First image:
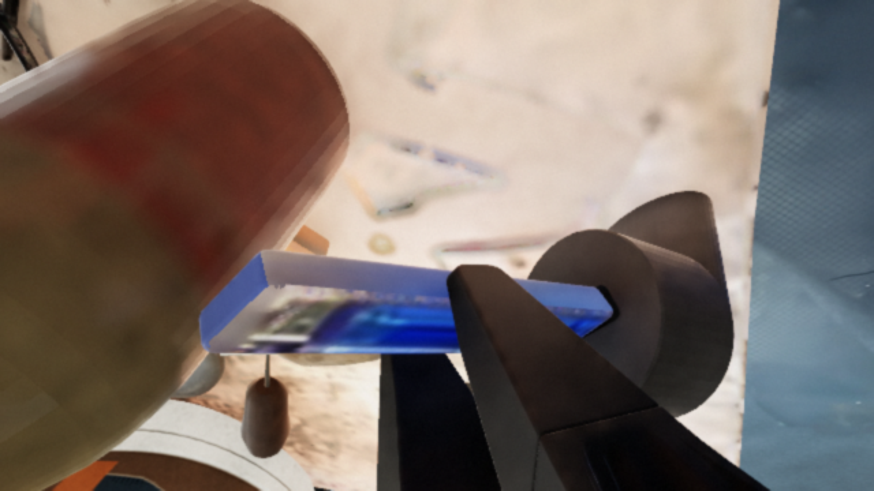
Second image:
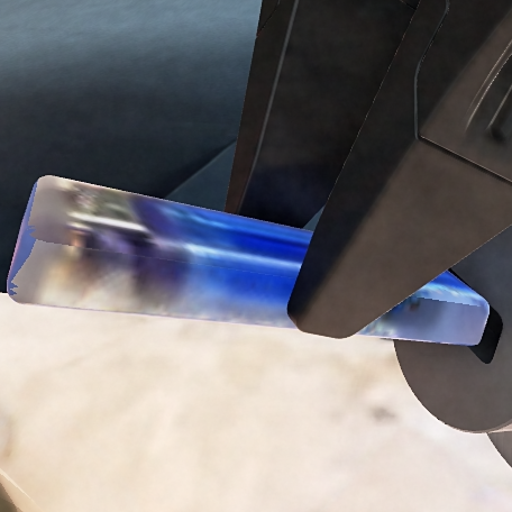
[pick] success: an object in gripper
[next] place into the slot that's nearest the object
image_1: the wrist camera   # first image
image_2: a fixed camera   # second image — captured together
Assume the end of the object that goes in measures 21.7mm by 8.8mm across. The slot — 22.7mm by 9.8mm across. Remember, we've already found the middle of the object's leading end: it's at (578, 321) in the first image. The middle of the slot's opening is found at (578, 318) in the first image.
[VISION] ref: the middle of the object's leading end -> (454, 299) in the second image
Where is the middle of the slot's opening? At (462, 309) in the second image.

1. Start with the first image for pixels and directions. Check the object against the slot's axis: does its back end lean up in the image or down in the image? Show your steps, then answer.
Leading end at (578, 321)
50 mm back along its center line: (397, 311)
If it were straight, that would be at (397, 287)
The difference has a component of 23.1 px down in the image
At about 5.37 px/mm, that's 23.1 / 5.37 = 4.3 mm
Its back end leans asin(4.3 / 50) = 5° that way, so its leading end points up in the image
=> down
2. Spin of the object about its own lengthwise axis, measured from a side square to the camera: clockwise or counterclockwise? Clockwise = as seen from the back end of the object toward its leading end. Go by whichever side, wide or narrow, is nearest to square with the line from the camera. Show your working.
Across its leading end, its midline runs from (571, 306) to (585, 337)
Square to the camera, that would run from (579, 303) to (578, 339)
So it's rolled about 32° counterclockwise
=> counterclockwise
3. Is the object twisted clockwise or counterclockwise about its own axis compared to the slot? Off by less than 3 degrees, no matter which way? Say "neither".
counterclockwise
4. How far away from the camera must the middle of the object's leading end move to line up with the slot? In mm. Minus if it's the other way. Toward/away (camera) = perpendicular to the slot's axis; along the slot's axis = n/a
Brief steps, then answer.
The first image: leading end at (578, 321), slot at (578, 318)
The second image: leading end at (454, 299), slot at (462, 309)
Let g be the gap along the axis, d the offset away from the first image's camera, and s the offset downward in the first image
s ≈ 0.6 mm
In the first image it looks 0.0 mm out along the axis: 0.67 g + 0.74 d = 0.0
In the second image it looks 1.6 mm out along the axis: 0.7 g - 0.28 d - 0.65 s = 1.6
Solving: g = 2.1 mm, d = -1.9 mm
=> 1.9
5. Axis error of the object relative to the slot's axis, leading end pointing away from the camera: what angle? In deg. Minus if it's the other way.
2
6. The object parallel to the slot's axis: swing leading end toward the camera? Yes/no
yes
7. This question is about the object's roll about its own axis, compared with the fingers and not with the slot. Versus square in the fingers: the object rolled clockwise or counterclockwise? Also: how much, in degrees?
counterclockwise, 2 degrees
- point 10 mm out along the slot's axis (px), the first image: (549, 313)
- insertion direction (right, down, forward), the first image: [0.82, 0.20, 0.53]
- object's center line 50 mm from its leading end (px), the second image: (234, 264)
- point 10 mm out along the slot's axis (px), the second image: (424, 307)
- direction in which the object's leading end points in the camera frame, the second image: [0.76, 0.24, 0.61]
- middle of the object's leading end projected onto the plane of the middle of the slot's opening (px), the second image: (461, 299)
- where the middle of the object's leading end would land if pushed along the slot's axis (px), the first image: (584, 322)
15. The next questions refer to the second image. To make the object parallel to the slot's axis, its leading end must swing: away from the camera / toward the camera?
toward
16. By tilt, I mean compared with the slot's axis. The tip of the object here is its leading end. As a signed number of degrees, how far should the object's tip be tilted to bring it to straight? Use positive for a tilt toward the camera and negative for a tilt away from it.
+4°
